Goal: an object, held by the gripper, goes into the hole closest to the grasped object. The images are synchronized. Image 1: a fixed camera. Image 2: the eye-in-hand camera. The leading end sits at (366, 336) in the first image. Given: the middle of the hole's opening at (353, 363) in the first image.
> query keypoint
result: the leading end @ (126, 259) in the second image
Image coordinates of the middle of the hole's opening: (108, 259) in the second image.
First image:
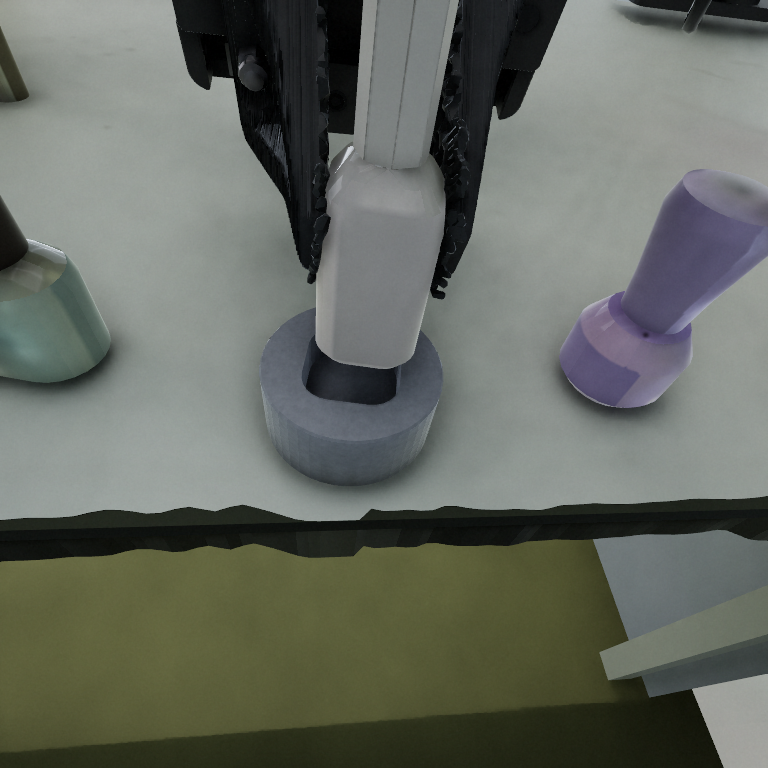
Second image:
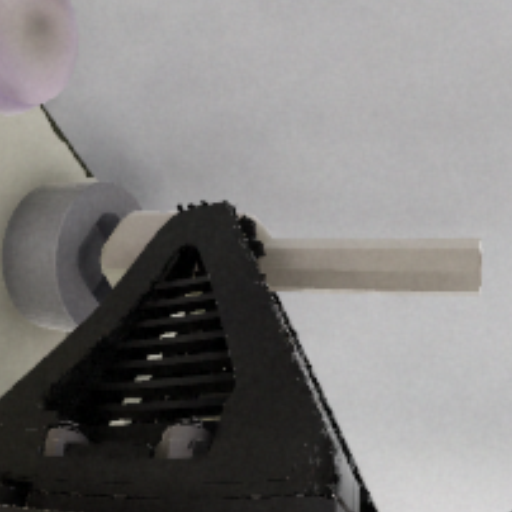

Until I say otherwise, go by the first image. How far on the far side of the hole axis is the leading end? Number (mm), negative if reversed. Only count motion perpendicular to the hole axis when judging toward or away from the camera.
+2

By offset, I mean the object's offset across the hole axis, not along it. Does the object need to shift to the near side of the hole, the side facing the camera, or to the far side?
near

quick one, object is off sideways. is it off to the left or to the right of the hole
to the right

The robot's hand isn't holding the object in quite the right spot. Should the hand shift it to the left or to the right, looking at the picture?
It should shift it to the left.

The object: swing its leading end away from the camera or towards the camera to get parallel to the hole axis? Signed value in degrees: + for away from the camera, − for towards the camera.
0
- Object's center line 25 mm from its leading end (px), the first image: (378, 243)
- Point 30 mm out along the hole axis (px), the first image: (362, 261)
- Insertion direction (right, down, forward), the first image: [-0.11, 0.62, 0.77]
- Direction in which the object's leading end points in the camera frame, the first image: [-0.12, 0.63, 0.77]
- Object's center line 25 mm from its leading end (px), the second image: (207, 262)
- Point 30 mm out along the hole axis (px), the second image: (201, 264)
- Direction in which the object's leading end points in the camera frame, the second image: [-0.84, 0.05, 0.55]
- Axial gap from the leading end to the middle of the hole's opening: 8 mm
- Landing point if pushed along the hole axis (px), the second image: (102, 257)
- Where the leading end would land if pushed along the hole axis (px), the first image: (363, 360)
